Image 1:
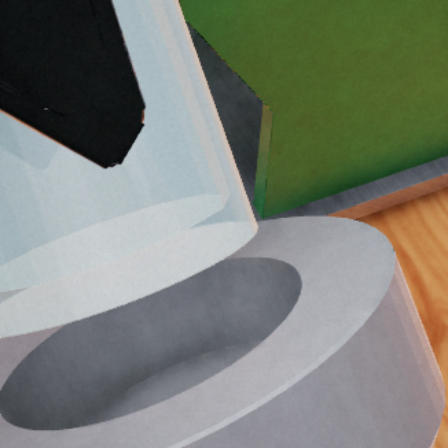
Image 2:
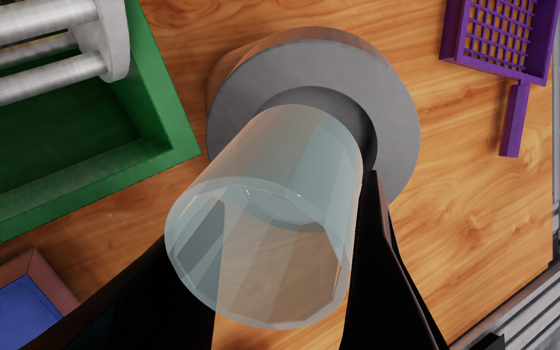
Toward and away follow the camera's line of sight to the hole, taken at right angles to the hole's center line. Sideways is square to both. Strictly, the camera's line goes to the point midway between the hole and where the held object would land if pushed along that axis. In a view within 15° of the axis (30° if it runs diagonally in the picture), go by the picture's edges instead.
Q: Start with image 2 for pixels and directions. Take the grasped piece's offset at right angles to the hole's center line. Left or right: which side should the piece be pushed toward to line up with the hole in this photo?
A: right

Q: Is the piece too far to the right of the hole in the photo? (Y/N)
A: N

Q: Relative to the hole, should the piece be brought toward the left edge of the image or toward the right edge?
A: It should be brought toward the right edge.

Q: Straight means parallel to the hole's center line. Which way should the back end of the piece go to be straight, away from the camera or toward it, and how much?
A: Away from the camera, 2.1 degrees.

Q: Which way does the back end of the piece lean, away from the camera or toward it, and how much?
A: Toward the camera, 2.1 degrees.

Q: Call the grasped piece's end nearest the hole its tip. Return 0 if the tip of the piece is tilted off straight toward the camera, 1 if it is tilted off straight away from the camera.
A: 1

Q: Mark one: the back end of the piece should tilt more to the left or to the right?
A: right

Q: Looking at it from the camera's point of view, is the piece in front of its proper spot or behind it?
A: behind

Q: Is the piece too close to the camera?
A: No.

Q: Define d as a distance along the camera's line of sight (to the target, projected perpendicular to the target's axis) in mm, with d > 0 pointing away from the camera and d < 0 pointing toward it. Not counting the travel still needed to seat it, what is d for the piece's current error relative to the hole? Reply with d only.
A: 2.4
